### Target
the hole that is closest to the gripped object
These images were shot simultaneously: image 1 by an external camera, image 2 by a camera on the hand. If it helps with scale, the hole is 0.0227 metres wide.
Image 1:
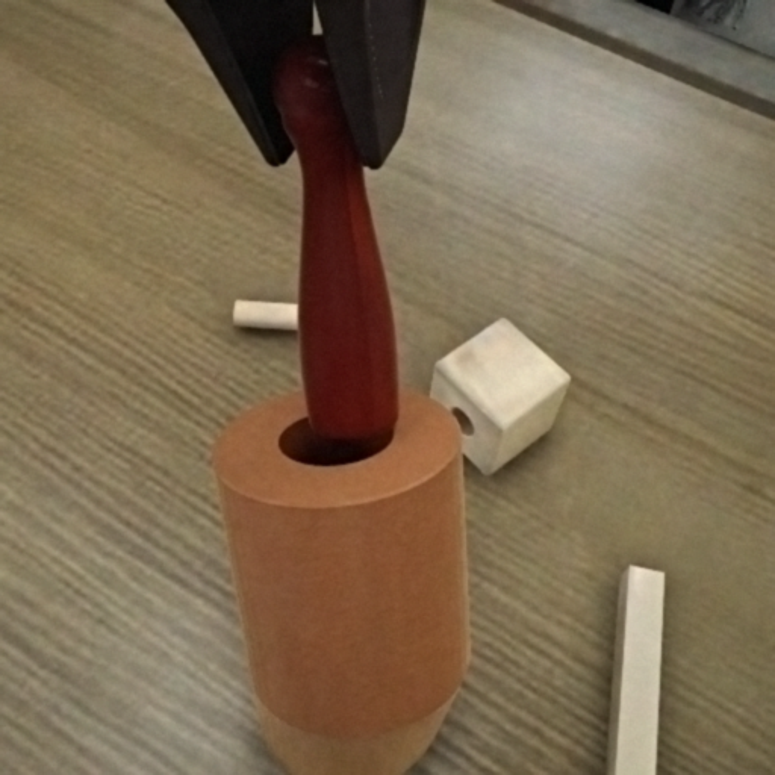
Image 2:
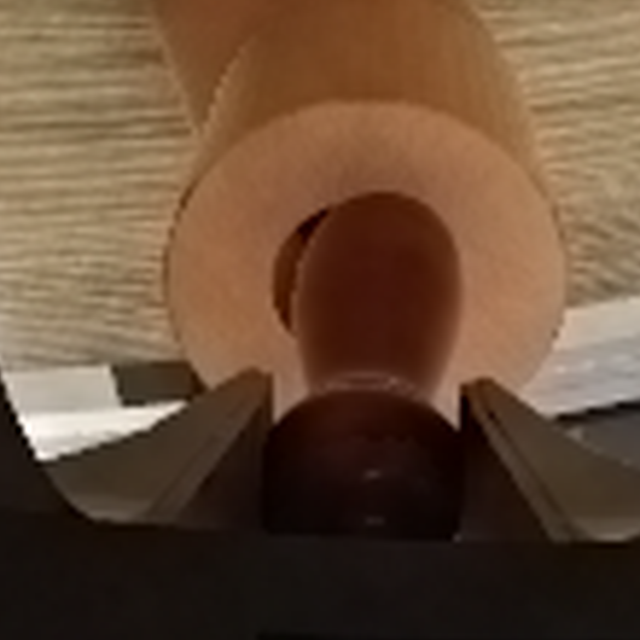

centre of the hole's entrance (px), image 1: x=336, y=436
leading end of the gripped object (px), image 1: x=354, y=421
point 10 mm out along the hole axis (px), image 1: x=331, y=390
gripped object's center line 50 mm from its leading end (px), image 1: x=332, y=164
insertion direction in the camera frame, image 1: [0.07, 0.90, 0.43]
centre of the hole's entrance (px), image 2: x=365, y=286
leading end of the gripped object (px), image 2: x=382, y=258
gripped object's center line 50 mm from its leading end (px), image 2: x=371, y=427
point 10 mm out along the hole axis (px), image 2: x=364, y=319
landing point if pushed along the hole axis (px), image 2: x=382, y=254
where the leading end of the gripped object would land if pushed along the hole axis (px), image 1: x=355, y=427
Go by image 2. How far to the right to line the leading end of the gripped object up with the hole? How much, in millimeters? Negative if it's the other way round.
-2
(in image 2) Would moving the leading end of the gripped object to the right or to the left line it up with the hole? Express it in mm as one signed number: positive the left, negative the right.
2
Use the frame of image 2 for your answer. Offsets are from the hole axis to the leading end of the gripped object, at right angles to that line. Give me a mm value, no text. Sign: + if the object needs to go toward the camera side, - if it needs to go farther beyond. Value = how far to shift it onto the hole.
-4
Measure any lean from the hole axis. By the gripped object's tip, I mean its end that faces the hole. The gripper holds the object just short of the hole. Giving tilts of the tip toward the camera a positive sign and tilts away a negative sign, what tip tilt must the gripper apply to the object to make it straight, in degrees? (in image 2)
+3°
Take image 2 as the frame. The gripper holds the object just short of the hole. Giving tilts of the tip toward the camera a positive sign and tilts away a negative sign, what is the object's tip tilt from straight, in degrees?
-3°
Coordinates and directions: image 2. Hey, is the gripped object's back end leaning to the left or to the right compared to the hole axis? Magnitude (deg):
left, 1 degree
